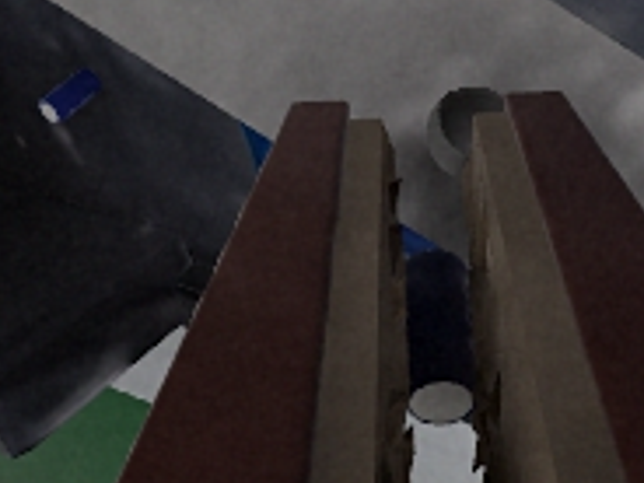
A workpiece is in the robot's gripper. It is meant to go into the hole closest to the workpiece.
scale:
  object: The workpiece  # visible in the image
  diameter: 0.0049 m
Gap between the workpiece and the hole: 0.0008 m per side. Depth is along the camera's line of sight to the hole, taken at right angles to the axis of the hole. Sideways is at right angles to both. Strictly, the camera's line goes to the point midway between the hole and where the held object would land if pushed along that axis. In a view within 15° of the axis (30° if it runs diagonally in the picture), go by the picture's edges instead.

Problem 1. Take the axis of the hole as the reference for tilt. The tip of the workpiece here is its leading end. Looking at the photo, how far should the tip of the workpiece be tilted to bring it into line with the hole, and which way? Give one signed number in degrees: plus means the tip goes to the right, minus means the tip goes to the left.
19°
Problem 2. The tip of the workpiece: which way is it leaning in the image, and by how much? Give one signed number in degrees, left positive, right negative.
19°
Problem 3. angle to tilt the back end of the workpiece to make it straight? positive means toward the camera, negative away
+21°
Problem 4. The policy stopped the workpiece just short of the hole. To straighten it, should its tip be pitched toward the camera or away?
Its tip should be pitched away from the camera.
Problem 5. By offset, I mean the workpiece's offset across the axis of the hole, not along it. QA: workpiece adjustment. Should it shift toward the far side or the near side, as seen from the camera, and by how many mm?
Near side, 8.1 mm
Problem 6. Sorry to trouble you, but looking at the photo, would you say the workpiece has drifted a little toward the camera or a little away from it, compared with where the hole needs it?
away
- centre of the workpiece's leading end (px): [433, 271]
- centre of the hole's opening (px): [473, 134]
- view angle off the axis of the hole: 13°
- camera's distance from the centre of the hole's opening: 7.8 cm
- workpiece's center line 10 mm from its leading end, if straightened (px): [409, 327]
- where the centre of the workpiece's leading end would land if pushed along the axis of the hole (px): [445, 244]
